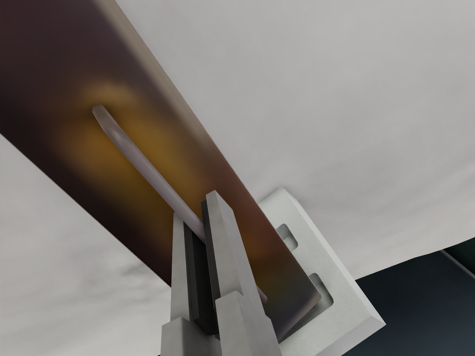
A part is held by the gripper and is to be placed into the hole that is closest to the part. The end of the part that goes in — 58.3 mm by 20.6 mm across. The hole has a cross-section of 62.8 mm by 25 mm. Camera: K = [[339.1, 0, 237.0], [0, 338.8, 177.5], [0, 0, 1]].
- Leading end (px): [281, 320]
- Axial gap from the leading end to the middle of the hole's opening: 11 mm
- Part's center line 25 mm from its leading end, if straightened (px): [260, 311]

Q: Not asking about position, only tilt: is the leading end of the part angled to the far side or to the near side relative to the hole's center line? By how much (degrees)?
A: 2° to the near side

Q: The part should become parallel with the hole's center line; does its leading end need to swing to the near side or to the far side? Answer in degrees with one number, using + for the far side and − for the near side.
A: 2

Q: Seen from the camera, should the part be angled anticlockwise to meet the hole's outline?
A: No

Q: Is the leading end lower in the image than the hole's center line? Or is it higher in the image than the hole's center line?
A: Lower

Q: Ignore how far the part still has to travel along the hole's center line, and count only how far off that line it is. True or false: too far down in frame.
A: True
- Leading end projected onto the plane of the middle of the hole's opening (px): [290, 323]
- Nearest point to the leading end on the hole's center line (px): [280, 310]
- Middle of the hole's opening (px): [288, 313]
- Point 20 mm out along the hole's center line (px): [273, 307]

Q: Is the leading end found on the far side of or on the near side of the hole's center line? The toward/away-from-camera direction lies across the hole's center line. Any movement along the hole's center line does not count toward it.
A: Near side

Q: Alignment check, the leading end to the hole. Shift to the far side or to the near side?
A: Far side

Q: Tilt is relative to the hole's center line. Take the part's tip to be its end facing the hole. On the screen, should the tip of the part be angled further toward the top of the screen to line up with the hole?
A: Yes

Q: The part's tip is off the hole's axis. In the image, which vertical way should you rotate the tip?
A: Up
